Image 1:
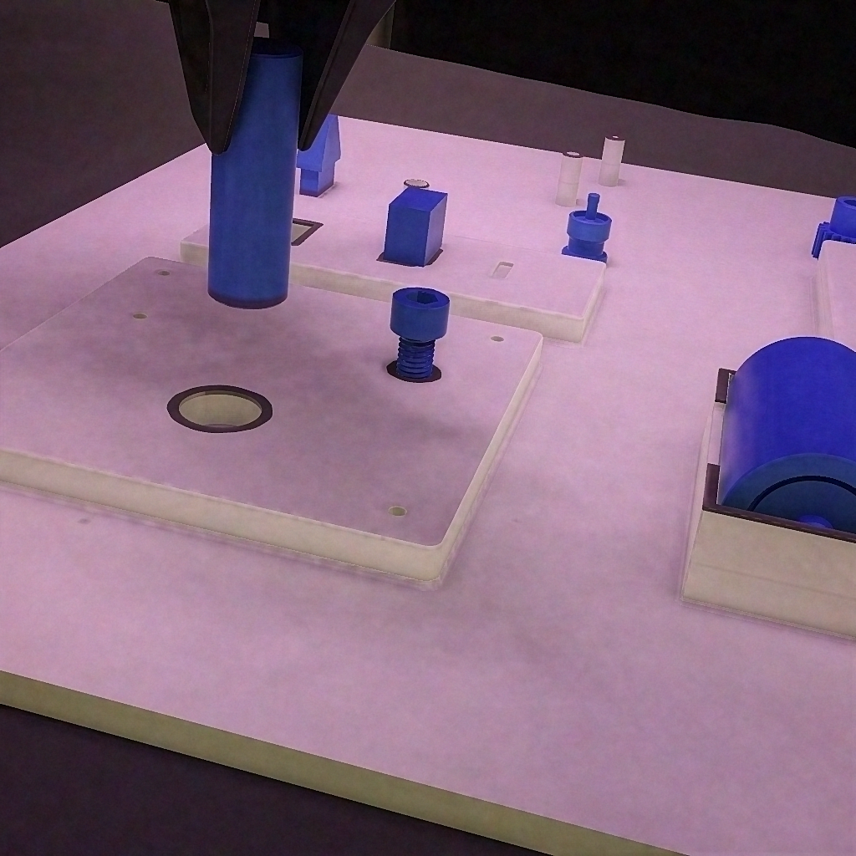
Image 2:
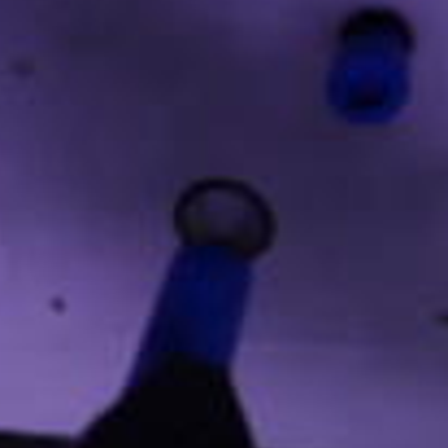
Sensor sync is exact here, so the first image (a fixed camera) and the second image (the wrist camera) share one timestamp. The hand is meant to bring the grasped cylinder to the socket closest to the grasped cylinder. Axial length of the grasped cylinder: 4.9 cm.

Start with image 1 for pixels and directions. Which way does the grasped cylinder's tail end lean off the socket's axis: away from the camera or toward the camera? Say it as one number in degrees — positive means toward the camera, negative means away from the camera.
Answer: 1.4
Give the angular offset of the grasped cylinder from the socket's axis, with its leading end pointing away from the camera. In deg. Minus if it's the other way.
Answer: 1.4
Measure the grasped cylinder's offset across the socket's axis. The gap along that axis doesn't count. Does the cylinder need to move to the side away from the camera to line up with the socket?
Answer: No
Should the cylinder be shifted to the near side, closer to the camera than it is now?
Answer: Yes
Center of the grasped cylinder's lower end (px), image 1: (247, 294)
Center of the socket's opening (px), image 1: (220, 408)
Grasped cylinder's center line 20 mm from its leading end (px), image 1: (252, 199)
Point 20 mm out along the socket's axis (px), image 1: (223, 320)
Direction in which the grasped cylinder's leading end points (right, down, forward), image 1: [-0.12, 0.87, 0.47]
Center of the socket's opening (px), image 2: (223, 224)
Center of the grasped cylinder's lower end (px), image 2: (210, 274)
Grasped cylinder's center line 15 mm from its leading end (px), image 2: (194, 326)
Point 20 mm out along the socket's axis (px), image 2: (203, 280)
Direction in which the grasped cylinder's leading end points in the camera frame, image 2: [0.25, -0.63, 0.74]
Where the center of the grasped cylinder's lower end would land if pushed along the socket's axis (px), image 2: (235, 204)
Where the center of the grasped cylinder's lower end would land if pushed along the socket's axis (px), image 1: (243, 402)
